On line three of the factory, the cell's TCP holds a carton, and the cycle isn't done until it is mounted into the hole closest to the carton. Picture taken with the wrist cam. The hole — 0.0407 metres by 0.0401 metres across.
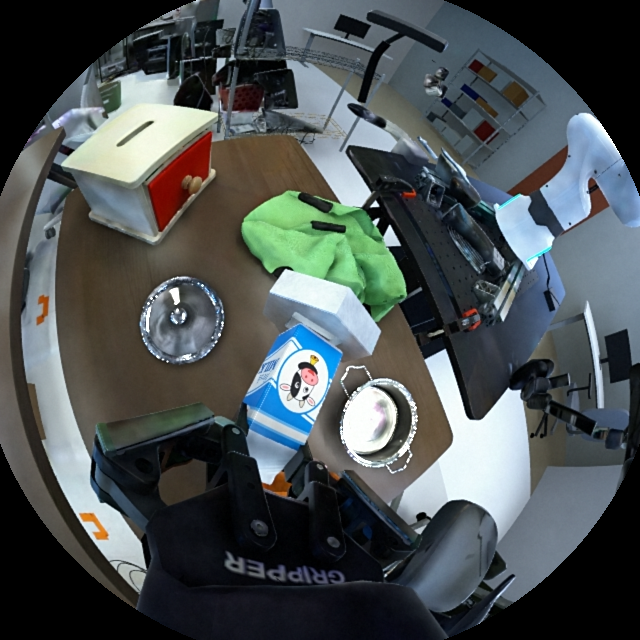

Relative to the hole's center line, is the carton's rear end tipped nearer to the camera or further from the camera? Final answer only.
nearer
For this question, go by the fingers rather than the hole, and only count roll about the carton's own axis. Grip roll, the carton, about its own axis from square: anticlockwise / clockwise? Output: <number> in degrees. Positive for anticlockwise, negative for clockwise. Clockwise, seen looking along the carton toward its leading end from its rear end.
-7
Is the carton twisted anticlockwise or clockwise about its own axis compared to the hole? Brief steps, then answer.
Across its leading end, its midline runs from (289, 327) to (329, 355)
Matched to the hole, that would run from (287, 329) to (331, 354)
So it's rolled about 11° clockwise
So: clockwise
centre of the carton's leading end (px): (310, 342)
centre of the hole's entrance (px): (311, 333)
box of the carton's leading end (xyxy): [279, 320, 344, 359]
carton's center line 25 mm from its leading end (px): (296, 370)
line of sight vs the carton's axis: 65°
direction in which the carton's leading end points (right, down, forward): [0.38, -0.77, 0.52]
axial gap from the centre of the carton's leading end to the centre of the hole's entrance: 7.4 mm
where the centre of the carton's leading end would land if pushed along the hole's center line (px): (314, 334)
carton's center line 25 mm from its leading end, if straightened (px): (294, 371)
